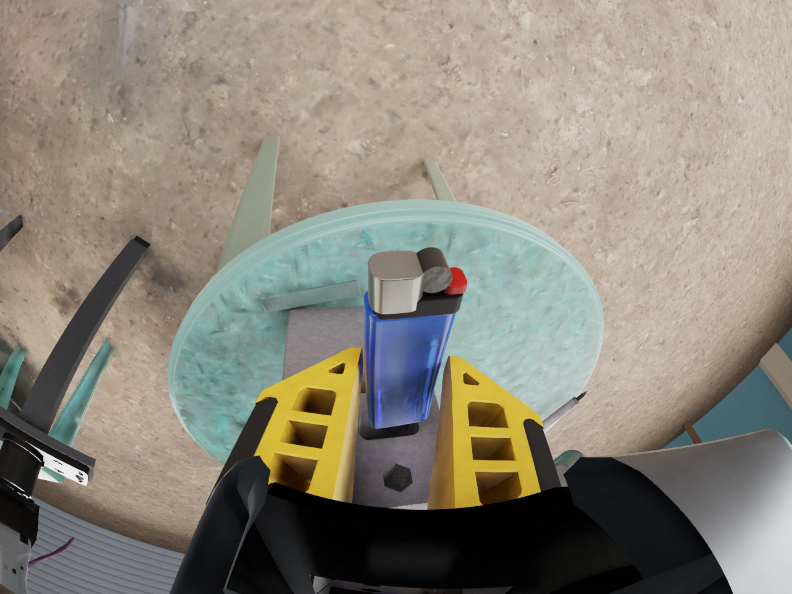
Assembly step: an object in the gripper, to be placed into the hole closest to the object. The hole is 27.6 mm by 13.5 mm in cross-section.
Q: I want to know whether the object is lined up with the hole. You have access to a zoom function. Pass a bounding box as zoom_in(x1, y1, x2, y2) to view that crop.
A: zoom_in(230, 170, 580, 520)
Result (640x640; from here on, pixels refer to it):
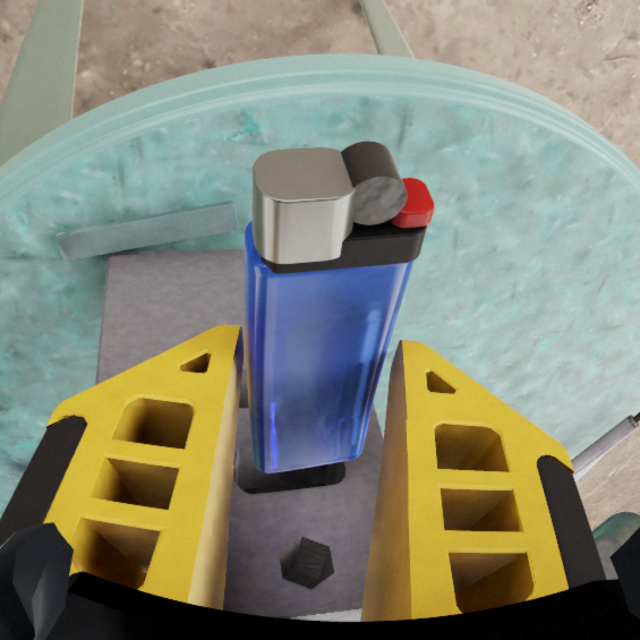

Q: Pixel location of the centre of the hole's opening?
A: x=289, y=467

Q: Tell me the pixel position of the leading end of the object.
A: x=306, y=447

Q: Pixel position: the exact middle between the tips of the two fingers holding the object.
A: x=320, y=342

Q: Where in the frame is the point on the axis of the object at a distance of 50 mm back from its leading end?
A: x=327, y=310

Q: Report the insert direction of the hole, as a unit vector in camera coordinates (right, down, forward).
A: [-0.10, 0.79, 0.61]

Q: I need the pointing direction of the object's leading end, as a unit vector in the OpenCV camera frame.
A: [-0.06, 0.71, 0.70]

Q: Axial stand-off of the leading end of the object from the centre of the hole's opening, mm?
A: 15.1 mm

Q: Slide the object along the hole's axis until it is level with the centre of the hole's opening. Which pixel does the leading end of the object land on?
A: x=300, y=480

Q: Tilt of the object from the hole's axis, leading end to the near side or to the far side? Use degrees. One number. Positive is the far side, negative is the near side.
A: 7

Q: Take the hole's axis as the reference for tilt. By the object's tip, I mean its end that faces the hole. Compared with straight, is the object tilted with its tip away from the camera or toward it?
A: It's tilted with its tip away from the camera.

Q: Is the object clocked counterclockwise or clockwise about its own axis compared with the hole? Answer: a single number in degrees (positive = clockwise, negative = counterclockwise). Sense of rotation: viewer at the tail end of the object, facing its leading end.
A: -1

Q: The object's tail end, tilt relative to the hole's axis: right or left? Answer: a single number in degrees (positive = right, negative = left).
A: -1

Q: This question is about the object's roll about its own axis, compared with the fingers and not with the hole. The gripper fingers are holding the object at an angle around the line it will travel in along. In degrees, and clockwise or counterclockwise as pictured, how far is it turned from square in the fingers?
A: 14 degrees, counterclockwise

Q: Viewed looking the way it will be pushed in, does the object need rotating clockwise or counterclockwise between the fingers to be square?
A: clockwise

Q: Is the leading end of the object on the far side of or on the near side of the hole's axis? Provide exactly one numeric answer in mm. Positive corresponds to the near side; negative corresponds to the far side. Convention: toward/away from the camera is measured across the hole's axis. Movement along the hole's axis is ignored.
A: 3.3

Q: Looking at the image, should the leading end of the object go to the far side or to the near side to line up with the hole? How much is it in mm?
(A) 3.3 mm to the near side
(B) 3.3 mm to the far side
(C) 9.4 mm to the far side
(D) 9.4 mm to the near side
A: B
